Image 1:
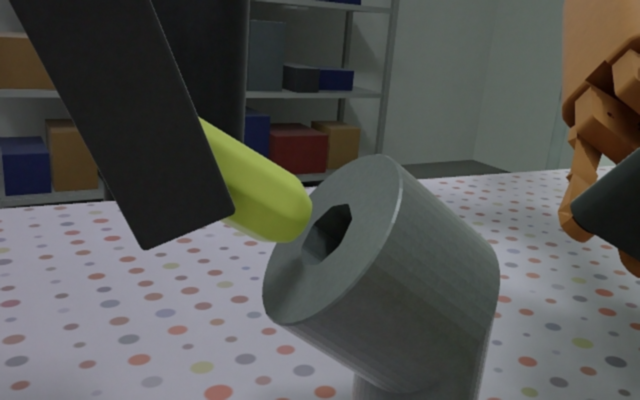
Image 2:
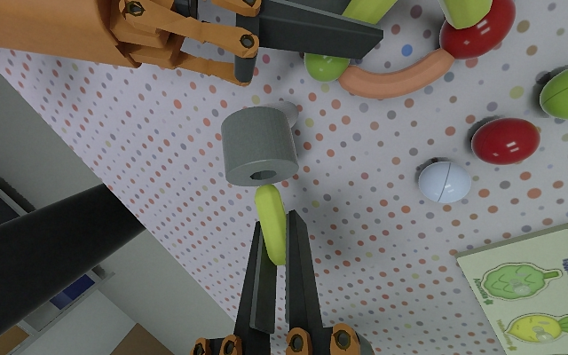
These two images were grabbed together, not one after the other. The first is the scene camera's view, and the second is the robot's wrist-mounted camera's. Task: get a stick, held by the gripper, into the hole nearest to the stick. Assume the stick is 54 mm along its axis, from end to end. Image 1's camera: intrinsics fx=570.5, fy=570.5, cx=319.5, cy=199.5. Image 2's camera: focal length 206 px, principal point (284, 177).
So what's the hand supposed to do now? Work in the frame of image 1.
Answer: Swing the stick's tail end 6° up in the image and 3° farther from the camera, pivoting on its leading end. Move the stick 1.4 mm up in the image and 1.1 mm closer to the camera. Then slide it straight in.
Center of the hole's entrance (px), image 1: (325, 234)
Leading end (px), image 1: (298, 221)
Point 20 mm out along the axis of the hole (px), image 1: (267, 191)
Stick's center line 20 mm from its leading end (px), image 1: (234, 185)
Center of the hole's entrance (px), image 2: (263, 175)
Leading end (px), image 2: (265, 186)
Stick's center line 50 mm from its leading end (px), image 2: (283, 257)
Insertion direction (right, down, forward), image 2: [-0.18, -0.94, 0.30]
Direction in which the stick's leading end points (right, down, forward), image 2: [-0.27, -0.93, 0.24]
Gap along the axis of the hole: 7.9 mm
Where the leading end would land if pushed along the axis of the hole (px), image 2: (263, 176)
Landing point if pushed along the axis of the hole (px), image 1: (320, 237)
